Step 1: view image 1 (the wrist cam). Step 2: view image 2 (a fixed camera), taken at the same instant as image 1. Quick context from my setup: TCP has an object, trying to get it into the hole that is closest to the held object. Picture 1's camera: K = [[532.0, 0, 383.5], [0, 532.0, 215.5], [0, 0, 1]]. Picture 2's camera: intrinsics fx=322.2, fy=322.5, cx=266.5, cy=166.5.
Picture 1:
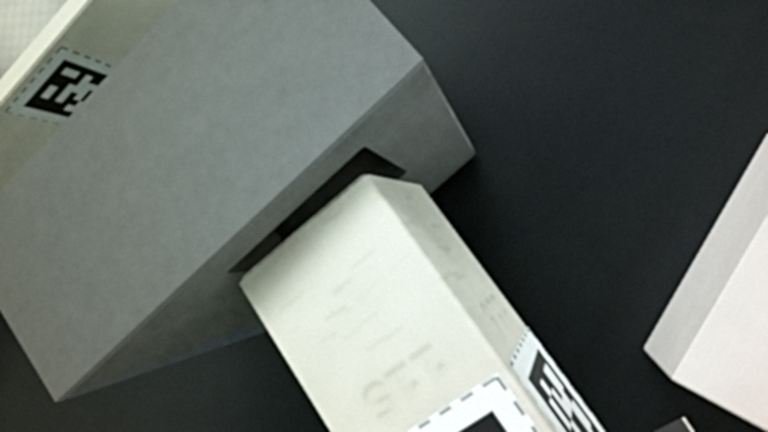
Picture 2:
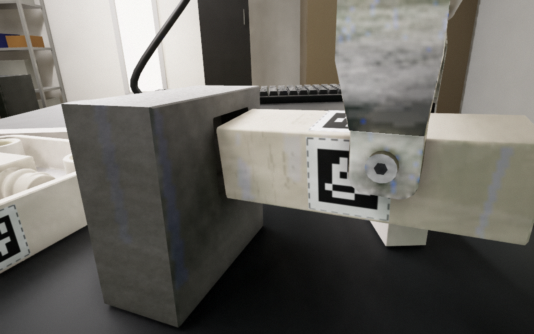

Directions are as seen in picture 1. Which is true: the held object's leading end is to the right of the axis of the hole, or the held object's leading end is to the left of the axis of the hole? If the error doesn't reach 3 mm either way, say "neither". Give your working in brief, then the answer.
Leading end at [336, 227], hole at [327, 216]
Gap along the axis ≈ 2.5 mm
Pushed straight in, it lands at [328, 217]
Its miss has a component of 0.1 px right
Scale that way ≈ 5.3 px/mm
Offset = 0.1 / 5.3 = 0.0 mm
So: neither
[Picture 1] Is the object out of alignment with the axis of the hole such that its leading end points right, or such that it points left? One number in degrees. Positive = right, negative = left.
4
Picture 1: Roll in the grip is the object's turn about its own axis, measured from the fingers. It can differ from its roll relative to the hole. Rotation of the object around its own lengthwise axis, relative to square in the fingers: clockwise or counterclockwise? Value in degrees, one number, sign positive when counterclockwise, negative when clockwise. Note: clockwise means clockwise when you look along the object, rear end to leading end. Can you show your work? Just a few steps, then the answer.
Across its leading end, its midline runs from [281, 272] to [396, 177]
Square in the fingers, that would run from [278, 273] to [398, 178]
So it's rolled about 6° counterclockwise
So: 6
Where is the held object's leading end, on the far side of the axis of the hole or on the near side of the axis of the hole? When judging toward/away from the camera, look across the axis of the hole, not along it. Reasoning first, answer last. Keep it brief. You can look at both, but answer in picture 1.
Picture 1: leading end at [336, 227], hole at [327, 216]
Picture 2: leading end at [239, 151], hole at [234, 148]
Let g be the gap along the axis, d the offset away from picture 1's camera, and s the offset to the right in picture 1
s ≈ 0.0 mm
In picture 1 it looks 2.7 mm out along the axis: 0.96 g + 0.27 d = 2.7
In picture 2 it looks 1.1 mm across the axis (down is positive): 1.0 d - 0.03 s = 1.1
Solving: g = 2.5 mm, d = 1.1 mm
So: far side
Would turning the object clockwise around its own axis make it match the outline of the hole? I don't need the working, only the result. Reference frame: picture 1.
yes
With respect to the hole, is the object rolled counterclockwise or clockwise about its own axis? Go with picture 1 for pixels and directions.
counterclockwise
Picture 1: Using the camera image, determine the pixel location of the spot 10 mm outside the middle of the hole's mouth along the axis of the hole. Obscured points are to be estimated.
[360, 257]
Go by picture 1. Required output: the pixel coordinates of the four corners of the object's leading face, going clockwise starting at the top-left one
[235, 281], [364, 171], [419, 182], [317, 266]
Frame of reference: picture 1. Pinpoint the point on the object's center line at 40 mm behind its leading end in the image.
[463, 411]
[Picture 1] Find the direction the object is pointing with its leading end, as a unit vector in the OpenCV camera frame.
[-0.57, -0.80, 0.21]
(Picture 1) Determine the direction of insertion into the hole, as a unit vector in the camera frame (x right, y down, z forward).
[-0.62, -0.76, 0.20]
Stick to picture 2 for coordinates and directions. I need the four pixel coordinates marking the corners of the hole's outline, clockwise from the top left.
[212, 118], [248, 106], [250, 171], [218, 195]
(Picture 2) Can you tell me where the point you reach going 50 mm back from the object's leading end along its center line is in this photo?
[358, 161]
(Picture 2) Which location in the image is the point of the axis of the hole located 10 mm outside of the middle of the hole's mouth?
[255, 150]
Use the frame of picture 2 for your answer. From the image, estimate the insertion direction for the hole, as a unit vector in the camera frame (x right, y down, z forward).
[-0.93, -0.10, 0.36]
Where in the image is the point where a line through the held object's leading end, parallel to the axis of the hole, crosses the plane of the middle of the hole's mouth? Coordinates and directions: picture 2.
[234, 150]
